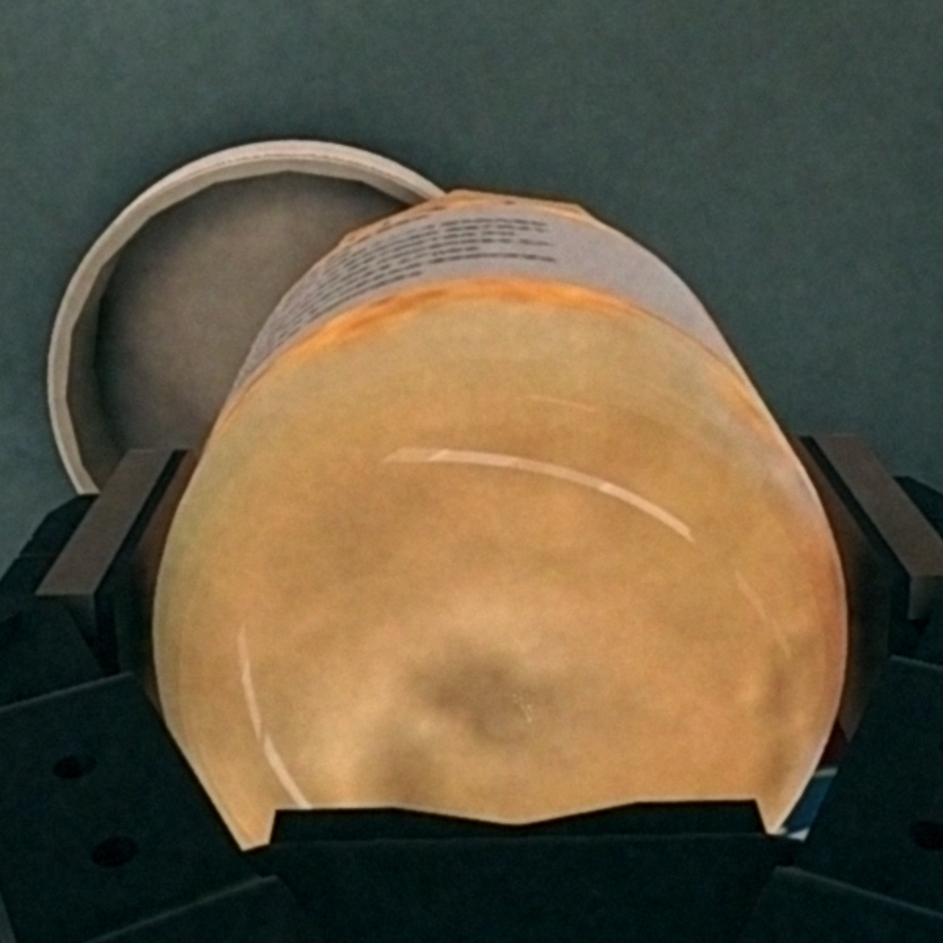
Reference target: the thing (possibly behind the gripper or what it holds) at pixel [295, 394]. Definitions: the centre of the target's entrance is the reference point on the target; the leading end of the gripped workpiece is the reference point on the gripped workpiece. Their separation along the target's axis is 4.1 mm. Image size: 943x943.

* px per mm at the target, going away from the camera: 6.6
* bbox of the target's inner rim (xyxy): [67, 171, 517, 597]
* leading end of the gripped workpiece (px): (486, 406)
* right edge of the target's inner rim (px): (519, 380)
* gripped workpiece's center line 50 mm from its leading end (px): (495, 572)
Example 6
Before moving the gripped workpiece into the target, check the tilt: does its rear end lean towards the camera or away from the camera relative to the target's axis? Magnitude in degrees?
away, 1°
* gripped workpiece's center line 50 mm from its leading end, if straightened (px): (527, 562)
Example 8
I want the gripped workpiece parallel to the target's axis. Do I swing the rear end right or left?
right
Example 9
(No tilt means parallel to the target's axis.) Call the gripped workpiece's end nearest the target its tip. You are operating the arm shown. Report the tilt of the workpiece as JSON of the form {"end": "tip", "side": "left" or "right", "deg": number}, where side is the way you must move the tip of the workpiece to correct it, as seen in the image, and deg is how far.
{"end": "tip", "side": "left", "deg": 4}
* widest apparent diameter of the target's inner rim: 451 px
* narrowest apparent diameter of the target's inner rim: 423 px
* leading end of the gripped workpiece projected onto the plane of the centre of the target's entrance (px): (484, 397)
